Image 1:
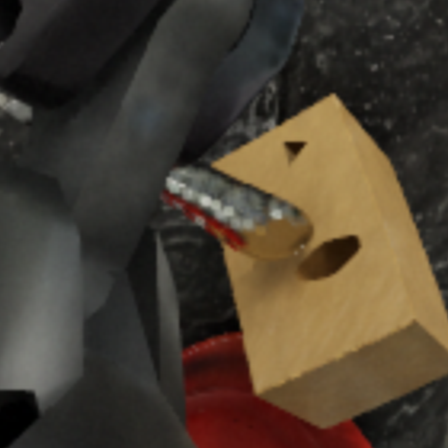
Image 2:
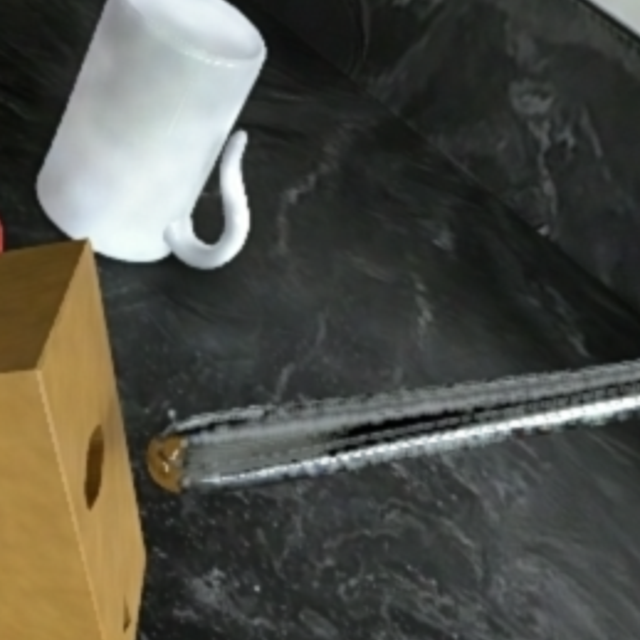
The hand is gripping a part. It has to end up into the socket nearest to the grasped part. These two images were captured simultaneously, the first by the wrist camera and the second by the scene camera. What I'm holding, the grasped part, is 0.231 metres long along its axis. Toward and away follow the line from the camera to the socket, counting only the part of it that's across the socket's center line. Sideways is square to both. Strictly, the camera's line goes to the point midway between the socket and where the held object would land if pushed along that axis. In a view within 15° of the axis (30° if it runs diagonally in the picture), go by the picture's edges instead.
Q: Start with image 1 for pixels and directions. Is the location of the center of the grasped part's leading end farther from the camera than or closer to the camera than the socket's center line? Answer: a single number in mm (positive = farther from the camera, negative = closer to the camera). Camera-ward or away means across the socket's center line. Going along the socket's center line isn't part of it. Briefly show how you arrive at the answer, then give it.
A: Image 1: leading end at (297,246), socket at (328,258)
Image 2: leading end at (147,461), socket at (94,465)
Let g be the gap along the axis, d the offset away from image 1's camera, and s the offset downward in image 1
s ≈ 3.2 mm
In image 1 it looks 9.8 mm out along the axis: 0.51 g + 0.86 d - 0.01 s = 9.8
In image 2 it looks 10.5 mm out along the axis: 0.98 g + 0.19 d + 0.1 s = 10.5
Solving: g = 9.2 mm, d = 6.0 mm
So: 6.0

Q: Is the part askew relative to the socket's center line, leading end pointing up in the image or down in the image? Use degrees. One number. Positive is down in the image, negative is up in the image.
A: -6
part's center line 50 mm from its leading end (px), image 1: (203,194)
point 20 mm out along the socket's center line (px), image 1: (302,236)
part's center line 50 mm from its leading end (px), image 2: (418,420)
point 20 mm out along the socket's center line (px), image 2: (199,458)
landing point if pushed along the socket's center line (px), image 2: (101,464)
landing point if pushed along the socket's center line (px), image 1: (309,256)
